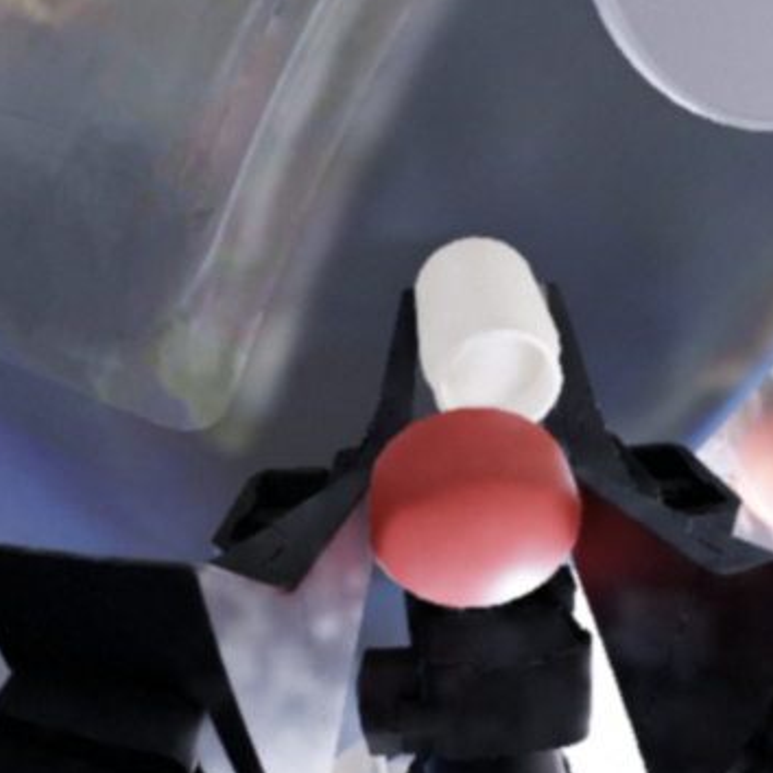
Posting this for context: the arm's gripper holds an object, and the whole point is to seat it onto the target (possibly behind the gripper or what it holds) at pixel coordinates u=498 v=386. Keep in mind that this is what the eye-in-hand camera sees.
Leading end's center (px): (470, 492)
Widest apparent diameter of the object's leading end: 201 px
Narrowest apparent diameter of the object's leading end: 152 px
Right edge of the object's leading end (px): (568, 473)
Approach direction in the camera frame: [-0.06, -0.65, 0.76]
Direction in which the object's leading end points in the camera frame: [-0.06, -0.57, 0.82]
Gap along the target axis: 37 mm
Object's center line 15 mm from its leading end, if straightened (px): (477, 549)
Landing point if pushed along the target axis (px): (456, 389)
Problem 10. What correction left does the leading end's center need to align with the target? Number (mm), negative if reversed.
-11
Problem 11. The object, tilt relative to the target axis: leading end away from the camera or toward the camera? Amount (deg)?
Away, 6°
